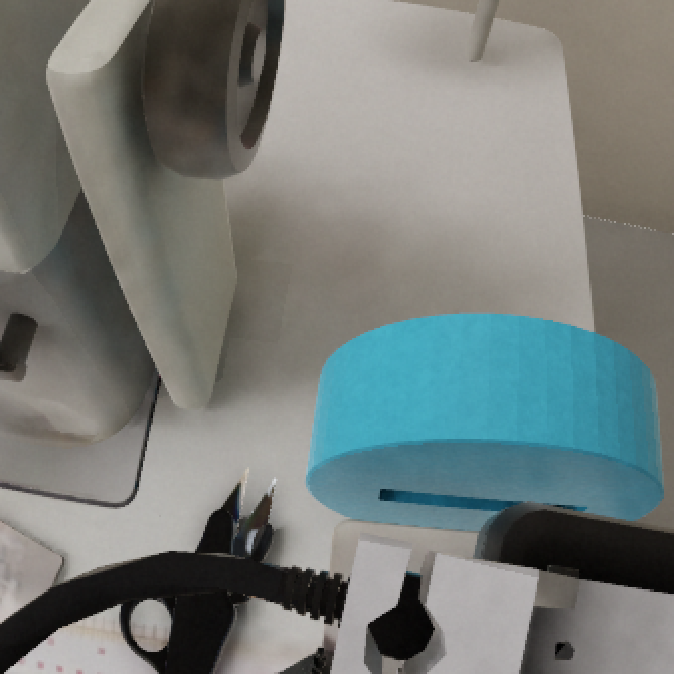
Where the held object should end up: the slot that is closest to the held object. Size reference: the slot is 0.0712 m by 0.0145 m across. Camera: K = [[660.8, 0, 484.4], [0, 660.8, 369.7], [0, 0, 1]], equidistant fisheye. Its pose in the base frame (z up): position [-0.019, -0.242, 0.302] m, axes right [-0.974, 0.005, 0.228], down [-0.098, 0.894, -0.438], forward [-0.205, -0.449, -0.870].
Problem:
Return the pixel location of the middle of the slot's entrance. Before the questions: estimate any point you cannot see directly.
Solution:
(483, 504)
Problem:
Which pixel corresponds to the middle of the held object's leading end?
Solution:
(449, 530)
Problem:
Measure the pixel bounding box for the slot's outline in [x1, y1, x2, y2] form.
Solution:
[378, 488, 589, 517]
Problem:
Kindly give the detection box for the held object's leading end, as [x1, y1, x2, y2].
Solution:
[339, 517, 561, 539]
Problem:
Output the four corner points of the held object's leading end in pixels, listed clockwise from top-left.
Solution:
(339, 517), (561, 537), (550, 539), (341, 520)
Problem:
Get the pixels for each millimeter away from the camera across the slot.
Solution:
0.8
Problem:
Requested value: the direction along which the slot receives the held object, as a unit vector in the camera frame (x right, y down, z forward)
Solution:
[0.03, -0.89, 0.46]
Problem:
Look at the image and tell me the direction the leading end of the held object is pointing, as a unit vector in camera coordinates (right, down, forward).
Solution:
[0.07, -0.95, 0.30]
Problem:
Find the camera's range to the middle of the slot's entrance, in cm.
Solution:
22.7 cm
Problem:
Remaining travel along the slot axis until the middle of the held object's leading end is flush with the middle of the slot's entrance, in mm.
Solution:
13.7 mm
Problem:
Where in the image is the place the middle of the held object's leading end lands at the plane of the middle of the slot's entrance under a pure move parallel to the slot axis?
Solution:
(451, 487)
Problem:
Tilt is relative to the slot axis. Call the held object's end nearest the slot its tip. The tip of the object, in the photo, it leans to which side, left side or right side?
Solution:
right
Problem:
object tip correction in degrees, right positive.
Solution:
-2
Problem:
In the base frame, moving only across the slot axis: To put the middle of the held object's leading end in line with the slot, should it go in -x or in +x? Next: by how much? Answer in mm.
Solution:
-x, 14.1 mm
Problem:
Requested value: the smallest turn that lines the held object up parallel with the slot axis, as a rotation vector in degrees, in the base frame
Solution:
[10, 0, 0]
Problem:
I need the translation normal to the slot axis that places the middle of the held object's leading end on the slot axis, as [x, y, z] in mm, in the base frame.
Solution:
[-14.1, 0.5, -15.7]
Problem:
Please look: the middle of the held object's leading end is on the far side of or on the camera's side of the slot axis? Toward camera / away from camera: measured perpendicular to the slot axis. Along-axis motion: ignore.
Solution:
camera's side
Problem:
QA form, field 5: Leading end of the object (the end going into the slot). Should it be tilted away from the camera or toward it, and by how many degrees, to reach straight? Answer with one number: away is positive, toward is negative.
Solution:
10°
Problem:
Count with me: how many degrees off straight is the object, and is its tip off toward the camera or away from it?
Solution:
10 degrees, toward the camera.
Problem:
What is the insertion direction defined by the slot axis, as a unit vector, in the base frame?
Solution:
[-0.04, -1.00, 0.00]
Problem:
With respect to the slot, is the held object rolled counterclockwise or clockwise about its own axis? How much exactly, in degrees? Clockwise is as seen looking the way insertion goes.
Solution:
counterclockwise, 2°
